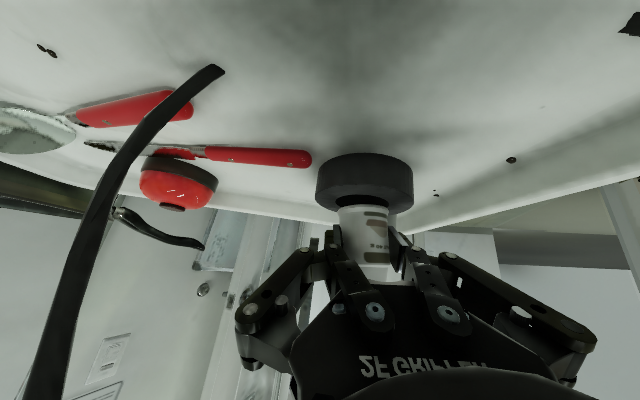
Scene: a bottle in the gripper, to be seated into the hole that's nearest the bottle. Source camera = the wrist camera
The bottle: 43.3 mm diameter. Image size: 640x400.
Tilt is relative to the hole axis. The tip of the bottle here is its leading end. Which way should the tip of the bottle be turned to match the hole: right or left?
Right

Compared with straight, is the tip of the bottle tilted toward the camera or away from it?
The tip is tilted 2° toward the camera.

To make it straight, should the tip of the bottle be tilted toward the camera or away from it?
The tip should be tilted 2° away from the camera.

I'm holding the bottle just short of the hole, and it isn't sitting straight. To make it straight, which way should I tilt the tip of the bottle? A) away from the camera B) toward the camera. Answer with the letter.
A
